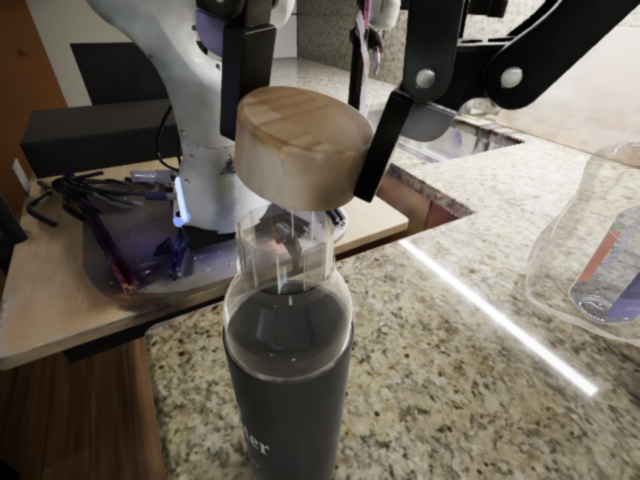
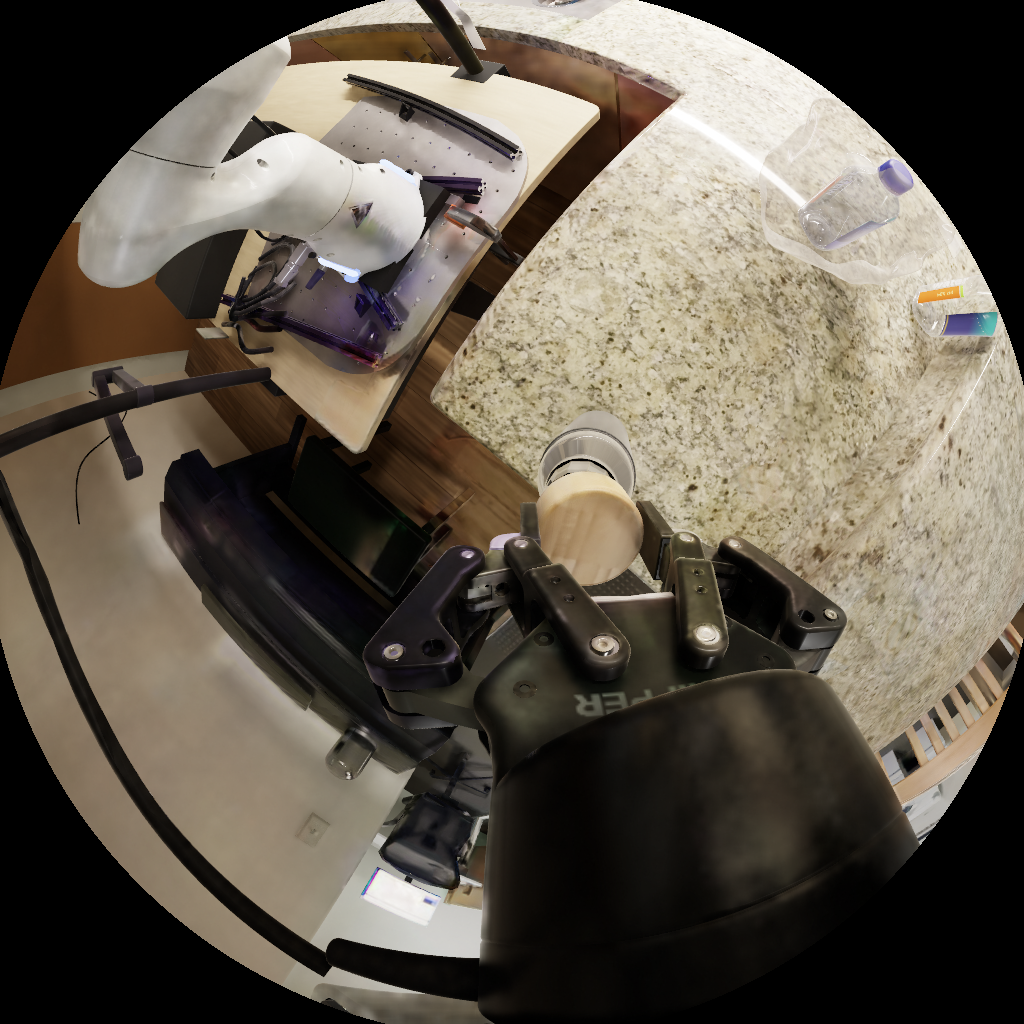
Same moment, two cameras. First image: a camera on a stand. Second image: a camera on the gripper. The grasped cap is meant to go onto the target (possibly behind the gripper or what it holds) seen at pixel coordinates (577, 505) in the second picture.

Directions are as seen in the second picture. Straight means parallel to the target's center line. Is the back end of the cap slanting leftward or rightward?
It slants rightward.
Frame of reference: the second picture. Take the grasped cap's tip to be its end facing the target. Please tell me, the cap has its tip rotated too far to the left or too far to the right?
Too far to the left.
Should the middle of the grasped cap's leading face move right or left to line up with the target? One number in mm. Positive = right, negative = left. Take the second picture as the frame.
-4.6
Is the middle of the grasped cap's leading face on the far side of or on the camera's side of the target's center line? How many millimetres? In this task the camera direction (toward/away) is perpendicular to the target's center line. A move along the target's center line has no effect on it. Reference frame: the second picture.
Camera's side, 3.5 mm
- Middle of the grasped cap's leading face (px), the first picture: (298, 171)
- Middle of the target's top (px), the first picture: (285, 225)
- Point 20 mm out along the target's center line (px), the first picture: (284, 184)
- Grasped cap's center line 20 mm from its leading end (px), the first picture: (309, 123)
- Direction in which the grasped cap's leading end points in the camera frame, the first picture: [-0.24, 0.69, 0.68]
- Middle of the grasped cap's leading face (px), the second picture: (582, 518)
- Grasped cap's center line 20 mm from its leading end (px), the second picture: (590, 538)
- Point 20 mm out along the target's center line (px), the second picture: (573, 518)
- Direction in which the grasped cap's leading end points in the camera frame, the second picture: [0.02, -0.41, 0.91]
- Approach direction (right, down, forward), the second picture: [0.27, -0.35, 0.90]
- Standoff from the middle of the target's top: 25.6 mm
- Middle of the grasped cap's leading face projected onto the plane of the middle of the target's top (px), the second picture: (587, 502)
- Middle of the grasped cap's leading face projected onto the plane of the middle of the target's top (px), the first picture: (298, 225)
